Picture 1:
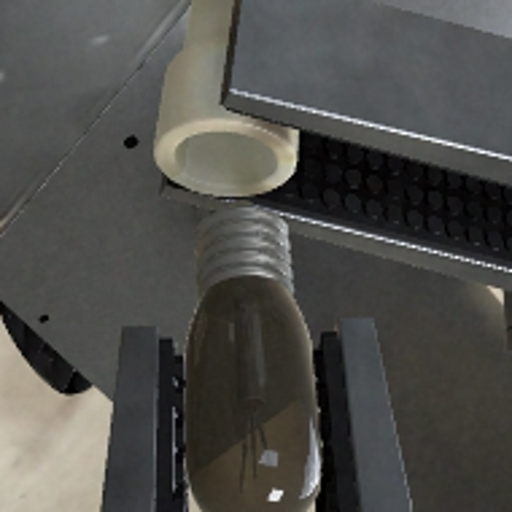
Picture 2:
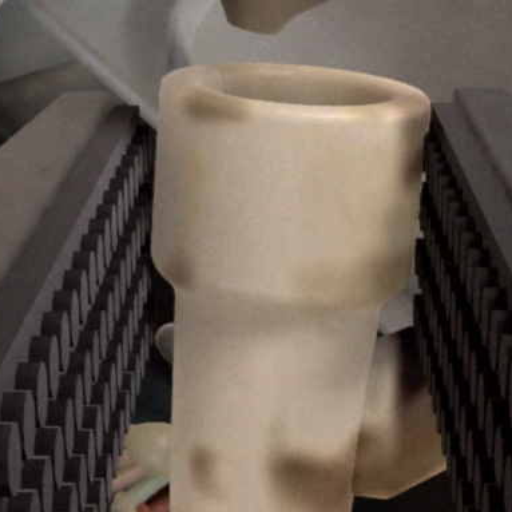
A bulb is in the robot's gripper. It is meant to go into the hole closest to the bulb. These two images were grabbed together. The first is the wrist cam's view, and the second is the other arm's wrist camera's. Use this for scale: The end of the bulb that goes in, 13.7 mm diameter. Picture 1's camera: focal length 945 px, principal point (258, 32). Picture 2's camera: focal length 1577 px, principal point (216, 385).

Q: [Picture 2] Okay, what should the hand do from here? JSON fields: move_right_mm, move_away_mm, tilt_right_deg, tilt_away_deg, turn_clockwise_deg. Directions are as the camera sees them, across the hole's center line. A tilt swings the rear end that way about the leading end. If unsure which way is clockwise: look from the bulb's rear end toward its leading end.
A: {"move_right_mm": 3.7, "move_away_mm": 4.2, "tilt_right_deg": -9, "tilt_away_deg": 4, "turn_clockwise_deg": 0}
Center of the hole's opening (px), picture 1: (224, 162)
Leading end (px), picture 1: (240, 207)
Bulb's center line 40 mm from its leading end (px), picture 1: (255, 480)
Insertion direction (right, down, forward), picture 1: [0.06, -0.77, 0.64]
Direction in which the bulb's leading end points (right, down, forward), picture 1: [-0.06, -0.68, 0.73]
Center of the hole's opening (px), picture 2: (295, 84)
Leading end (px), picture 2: (252, 29)
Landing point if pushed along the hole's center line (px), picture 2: (247, 90)
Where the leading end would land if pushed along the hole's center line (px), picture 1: (242, 180)

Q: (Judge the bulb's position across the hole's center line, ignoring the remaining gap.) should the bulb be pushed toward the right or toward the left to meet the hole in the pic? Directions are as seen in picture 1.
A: toward the left
